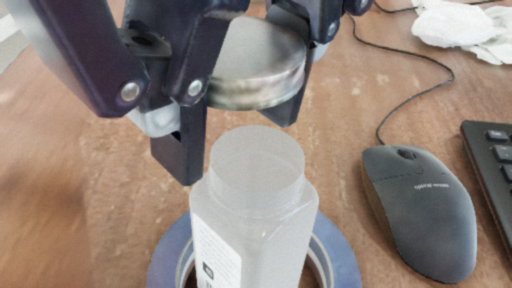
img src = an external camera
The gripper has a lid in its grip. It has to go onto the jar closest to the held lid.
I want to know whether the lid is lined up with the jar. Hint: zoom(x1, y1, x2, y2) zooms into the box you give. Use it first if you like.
zoom(90, 0, 340, 250)
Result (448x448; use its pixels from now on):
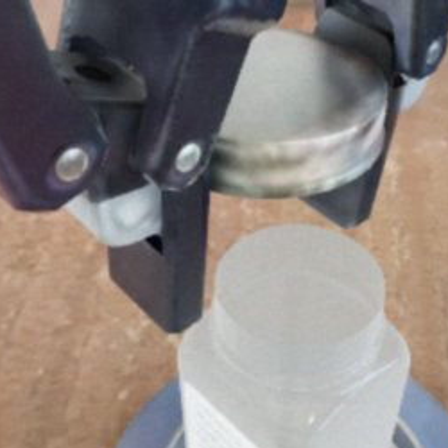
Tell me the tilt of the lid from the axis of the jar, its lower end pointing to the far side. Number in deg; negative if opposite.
-1
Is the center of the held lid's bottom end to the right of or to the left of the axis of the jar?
Left
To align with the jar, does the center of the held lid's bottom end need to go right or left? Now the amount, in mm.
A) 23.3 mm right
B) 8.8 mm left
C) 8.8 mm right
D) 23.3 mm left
C
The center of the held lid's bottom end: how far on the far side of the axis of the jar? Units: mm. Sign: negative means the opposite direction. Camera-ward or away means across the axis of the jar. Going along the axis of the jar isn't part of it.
7.1
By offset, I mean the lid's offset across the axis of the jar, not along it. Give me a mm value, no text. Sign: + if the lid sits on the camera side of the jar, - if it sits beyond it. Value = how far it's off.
-7.1
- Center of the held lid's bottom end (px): (263, 128)
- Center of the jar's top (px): (300, 279)
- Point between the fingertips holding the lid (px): (247, 255)
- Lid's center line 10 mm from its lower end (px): (265, 80)
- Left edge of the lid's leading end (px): (142, 122)
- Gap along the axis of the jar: 32.2 mm
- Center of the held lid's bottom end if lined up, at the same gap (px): (310, 152)
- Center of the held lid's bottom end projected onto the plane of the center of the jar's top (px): (261, 255)
